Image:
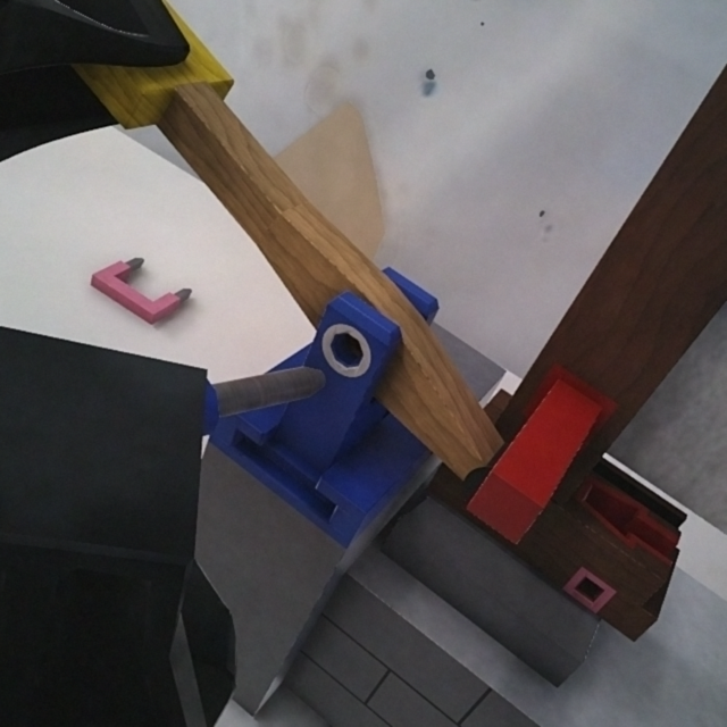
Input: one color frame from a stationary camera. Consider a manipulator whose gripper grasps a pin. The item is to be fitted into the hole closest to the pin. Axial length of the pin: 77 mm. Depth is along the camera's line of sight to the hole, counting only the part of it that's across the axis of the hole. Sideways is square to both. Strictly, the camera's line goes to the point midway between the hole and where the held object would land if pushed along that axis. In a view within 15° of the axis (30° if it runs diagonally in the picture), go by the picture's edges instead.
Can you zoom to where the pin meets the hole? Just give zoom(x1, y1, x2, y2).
zoom(220, 300, 420, 500)
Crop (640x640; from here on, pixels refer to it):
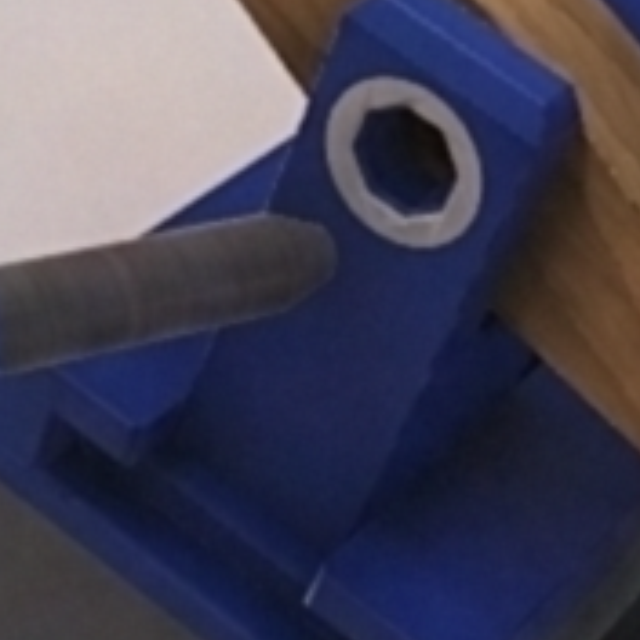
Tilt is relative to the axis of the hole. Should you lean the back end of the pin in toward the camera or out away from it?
toward
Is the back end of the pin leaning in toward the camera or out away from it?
away
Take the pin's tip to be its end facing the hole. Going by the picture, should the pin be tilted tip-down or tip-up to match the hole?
tip-up
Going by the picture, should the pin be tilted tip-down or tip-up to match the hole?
tip-up
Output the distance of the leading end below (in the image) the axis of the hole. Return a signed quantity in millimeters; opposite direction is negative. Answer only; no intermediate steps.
2.0
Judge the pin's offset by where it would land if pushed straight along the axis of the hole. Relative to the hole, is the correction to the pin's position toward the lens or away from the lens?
Toward the lens
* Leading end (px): (321, 252)
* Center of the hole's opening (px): (403, 162)
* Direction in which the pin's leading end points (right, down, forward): [0.75, -0.15, 0.64]
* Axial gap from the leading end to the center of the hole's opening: 9.9 mm
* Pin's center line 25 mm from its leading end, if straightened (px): (131, 392)
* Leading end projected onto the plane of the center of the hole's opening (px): (387, 204)
